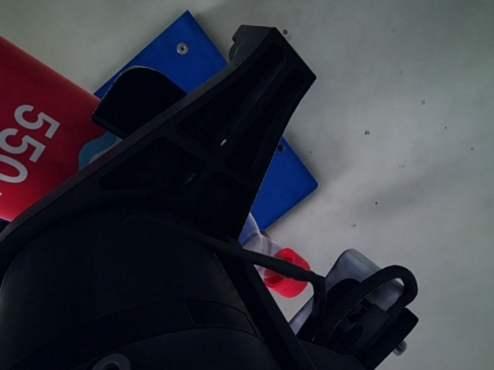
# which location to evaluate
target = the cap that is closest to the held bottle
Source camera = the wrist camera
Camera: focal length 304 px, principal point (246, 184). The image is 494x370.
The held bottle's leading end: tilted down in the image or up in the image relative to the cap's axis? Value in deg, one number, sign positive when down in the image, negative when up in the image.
-7

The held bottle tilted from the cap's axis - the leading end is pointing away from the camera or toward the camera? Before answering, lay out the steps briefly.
If it were straight, the held bottle would be seen about 59° from end-on
It's seen about 45° from end-on
Its back end leans 59 - 45 = 14° toward the camera, so its leading end points away from the camera
Answer: away
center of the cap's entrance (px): (279, 267)
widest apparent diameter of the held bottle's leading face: 37 px
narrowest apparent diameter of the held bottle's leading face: 26 px
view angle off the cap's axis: 57°
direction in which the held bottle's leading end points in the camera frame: [0.69, 0.46, 0.56]
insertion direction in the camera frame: [0.73, 0.59, 0.33]
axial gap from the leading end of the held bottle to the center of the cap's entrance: 10.7 mm
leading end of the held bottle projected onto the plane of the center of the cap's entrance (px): (280, 267)
